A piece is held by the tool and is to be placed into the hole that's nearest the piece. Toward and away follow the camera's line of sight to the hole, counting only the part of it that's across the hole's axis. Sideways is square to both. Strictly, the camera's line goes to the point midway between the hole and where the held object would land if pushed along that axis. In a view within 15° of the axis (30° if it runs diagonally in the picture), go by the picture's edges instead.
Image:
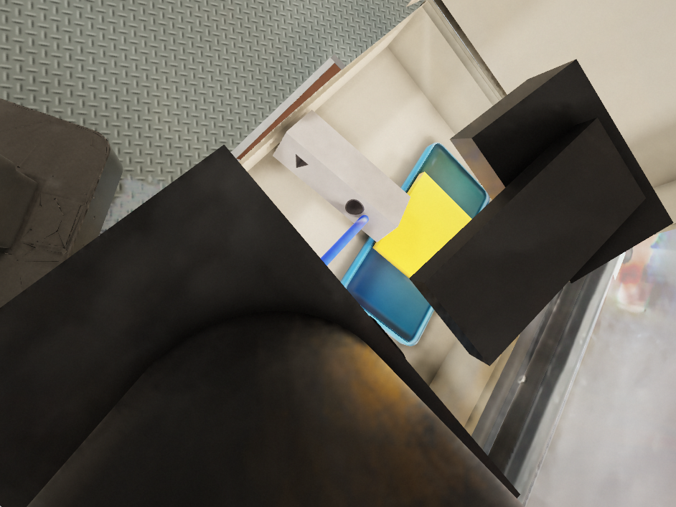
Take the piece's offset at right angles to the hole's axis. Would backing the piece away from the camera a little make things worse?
Yes
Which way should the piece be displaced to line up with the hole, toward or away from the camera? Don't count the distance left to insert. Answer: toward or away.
toward
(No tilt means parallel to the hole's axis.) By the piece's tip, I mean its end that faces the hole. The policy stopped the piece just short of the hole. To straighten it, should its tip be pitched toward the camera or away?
Its tip should be pitched away from the camera.
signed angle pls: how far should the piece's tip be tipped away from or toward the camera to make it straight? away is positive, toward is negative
+4.5°
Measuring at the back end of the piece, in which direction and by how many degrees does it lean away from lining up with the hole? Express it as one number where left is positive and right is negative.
+10.6°
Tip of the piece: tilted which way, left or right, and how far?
10.6° to the right
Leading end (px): [365, 217]
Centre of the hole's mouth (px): [354, 207]
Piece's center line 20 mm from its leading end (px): [349, 234]
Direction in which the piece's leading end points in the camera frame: [0.54, -0.58, 0.61]
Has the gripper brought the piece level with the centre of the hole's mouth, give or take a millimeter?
Yes
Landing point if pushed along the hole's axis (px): [365, 216]
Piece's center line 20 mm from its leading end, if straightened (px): [355, 236]
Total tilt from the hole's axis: 11.5°
